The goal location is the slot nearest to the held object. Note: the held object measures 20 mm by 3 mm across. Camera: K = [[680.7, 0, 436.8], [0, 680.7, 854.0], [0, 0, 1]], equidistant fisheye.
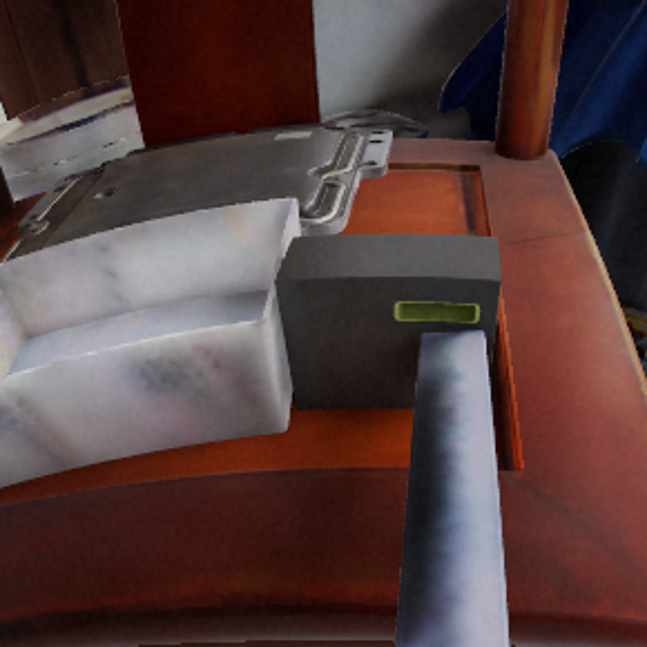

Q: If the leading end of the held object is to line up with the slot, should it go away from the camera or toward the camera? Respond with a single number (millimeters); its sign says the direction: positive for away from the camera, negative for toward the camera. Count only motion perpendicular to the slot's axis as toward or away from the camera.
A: -8.7
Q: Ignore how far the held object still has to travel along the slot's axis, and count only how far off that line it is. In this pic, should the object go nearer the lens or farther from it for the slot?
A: Nearer
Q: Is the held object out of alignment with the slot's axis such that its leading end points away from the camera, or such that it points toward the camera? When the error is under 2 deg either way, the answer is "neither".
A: Away
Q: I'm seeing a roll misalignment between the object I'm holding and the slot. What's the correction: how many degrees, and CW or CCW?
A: 6° CW
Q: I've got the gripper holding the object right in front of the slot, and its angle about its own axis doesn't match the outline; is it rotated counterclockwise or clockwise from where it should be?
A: It's rotated 6° counterclockwise from where it should be.
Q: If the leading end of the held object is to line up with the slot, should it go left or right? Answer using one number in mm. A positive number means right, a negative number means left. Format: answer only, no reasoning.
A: -5.1
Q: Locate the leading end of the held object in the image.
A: [452, 335]
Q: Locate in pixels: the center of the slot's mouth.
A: [437, 311]
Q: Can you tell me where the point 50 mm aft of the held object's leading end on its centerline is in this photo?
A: [452, 405]
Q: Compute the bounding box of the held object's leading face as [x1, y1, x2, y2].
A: [420, 330, 484, 341]
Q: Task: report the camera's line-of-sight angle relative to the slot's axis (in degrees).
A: 32 deg
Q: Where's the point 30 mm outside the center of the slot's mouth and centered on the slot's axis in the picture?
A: [434, 364]
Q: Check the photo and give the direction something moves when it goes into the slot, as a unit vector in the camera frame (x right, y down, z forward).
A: [0.02, -0.98, 0.21]
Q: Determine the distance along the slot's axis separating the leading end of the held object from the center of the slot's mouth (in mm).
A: 1.3 mm
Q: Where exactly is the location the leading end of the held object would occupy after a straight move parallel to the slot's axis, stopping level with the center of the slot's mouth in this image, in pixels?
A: [452, 333]
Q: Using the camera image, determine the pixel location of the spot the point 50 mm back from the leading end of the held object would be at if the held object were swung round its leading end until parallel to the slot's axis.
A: [450, 433]
